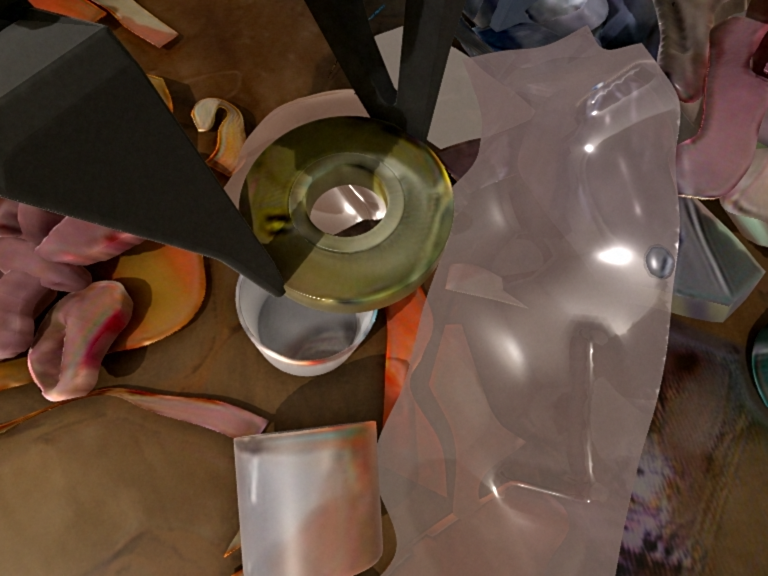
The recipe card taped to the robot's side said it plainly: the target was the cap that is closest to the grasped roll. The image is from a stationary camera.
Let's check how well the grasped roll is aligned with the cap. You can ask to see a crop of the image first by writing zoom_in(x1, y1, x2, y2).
zoom_in(130, 20, 560, 450)
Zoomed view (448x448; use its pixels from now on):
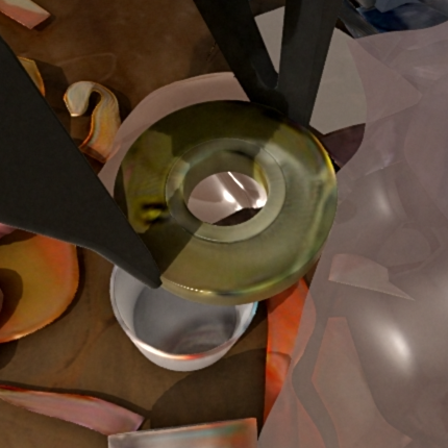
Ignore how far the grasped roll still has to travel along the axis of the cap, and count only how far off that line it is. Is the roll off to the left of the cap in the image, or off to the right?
It's off to the right.
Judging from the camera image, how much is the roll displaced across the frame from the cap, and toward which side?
8.8 mm toward the right
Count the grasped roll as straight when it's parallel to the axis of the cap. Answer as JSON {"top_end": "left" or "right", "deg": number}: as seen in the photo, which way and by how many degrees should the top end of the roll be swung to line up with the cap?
{"top_end": "right", "deg": 9}
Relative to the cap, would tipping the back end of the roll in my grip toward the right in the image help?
Yes
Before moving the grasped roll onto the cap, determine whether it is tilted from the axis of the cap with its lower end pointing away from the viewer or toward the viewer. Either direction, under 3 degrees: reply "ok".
ok
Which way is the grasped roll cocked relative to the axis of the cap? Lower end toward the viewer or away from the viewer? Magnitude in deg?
1 degree toward
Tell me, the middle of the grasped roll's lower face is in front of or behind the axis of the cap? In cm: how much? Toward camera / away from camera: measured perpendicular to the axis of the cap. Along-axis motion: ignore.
1.82 cm behind
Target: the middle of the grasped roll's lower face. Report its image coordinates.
(228, 206)
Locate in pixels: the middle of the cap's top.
(186, 285)
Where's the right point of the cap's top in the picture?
(260, 294)
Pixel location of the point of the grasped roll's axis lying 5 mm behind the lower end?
(226, 197)
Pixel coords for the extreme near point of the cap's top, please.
(176, 359)
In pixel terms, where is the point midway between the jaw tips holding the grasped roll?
(220, 198)
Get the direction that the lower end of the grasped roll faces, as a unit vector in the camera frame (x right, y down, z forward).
[-0.01, 0.36, 0.93]
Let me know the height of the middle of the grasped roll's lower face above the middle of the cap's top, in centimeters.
1.77
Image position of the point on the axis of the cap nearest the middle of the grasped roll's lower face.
(187, 263)
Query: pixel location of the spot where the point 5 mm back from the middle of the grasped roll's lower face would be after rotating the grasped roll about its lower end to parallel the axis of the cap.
(229, 198)
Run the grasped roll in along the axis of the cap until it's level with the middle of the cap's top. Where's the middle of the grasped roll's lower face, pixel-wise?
(222, 233)
